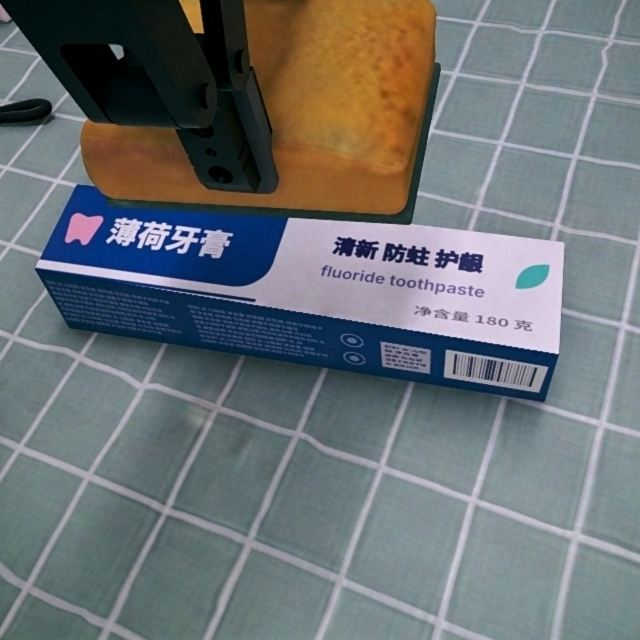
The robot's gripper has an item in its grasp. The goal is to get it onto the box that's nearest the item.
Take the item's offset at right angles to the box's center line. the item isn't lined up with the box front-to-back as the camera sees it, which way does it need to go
back, away from the camera
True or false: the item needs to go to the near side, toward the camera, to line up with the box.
False
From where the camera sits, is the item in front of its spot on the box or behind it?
in front
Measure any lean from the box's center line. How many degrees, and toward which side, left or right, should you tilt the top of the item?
2 degrees, right
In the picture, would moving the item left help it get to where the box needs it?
Yes
